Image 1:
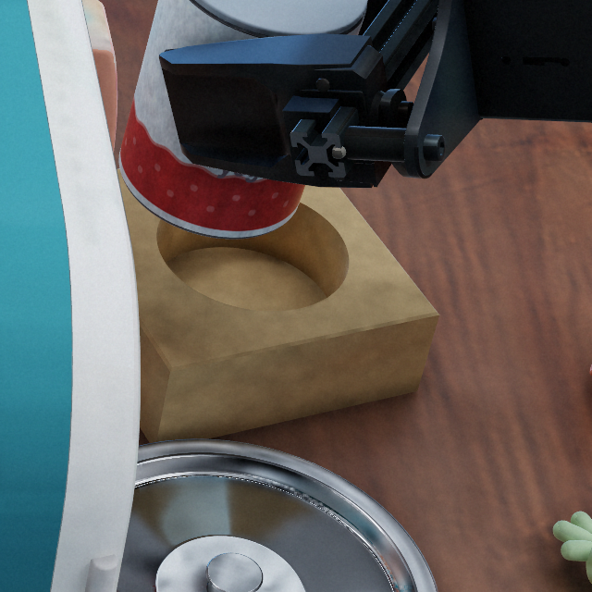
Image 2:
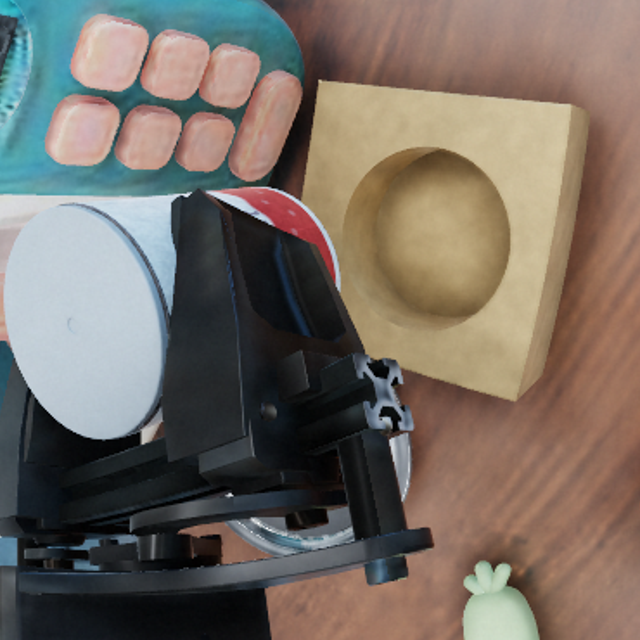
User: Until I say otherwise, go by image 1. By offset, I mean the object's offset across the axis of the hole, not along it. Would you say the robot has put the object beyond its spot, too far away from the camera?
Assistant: No

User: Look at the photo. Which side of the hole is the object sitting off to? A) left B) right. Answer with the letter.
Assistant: A

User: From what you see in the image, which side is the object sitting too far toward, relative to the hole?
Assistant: The left

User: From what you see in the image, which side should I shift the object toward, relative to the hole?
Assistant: The right

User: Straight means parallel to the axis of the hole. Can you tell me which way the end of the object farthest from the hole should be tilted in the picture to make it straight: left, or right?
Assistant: Left

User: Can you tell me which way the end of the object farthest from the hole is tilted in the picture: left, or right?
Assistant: Right
